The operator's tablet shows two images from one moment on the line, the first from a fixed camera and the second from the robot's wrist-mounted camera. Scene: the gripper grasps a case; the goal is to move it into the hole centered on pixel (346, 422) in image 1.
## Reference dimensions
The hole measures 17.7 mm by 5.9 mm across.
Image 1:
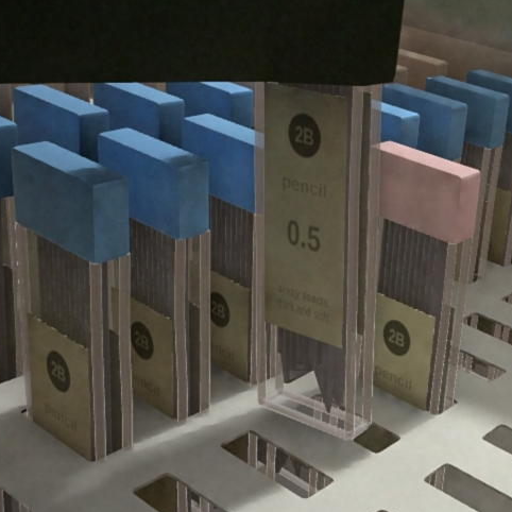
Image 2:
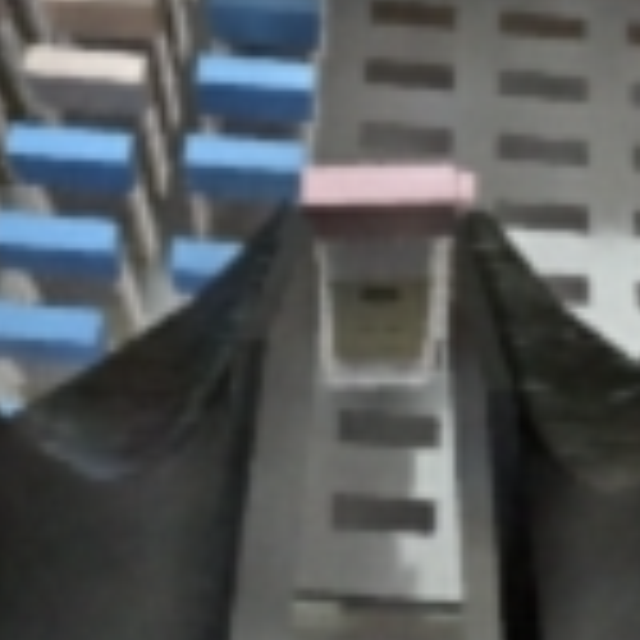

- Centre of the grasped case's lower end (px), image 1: (313, 415)
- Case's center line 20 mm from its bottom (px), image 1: (315, 292)
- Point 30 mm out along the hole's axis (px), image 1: (361, 242)
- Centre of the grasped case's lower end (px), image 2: (378, 371)
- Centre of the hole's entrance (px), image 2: (393, 350)
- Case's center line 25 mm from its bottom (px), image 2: (378, 322)
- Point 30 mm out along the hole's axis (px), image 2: (408, 289)
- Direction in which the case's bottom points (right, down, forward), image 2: [-0.01, 0.43, 0.90]
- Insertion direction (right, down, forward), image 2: [-0.07, 0.43, 0.90]
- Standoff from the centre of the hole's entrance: 2.2 mm
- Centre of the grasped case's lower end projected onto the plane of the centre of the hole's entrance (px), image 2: (377, 375)
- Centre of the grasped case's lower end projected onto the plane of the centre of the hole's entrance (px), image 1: (312, 428)
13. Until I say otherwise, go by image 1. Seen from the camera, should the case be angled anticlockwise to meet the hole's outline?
No
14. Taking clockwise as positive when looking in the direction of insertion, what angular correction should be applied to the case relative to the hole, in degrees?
5°
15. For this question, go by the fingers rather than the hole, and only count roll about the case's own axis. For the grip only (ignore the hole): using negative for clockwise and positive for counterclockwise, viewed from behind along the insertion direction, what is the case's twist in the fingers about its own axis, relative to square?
3°
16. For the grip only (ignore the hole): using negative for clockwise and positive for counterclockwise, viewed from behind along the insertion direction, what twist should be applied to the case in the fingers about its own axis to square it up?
-3°
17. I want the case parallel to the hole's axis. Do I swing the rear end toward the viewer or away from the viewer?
Toward
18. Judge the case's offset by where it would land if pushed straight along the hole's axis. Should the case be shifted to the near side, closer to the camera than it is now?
No
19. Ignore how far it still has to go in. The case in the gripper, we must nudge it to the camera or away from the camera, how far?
Away from the camera, 1.7 mm.
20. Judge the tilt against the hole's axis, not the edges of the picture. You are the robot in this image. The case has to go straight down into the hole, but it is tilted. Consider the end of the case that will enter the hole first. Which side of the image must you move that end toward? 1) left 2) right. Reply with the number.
1
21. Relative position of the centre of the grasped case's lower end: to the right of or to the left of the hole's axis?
Left
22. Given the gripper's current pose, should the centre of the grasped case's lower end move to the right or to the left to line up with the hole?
Right
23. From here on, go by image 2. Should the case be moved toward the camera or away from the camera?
away from the camera
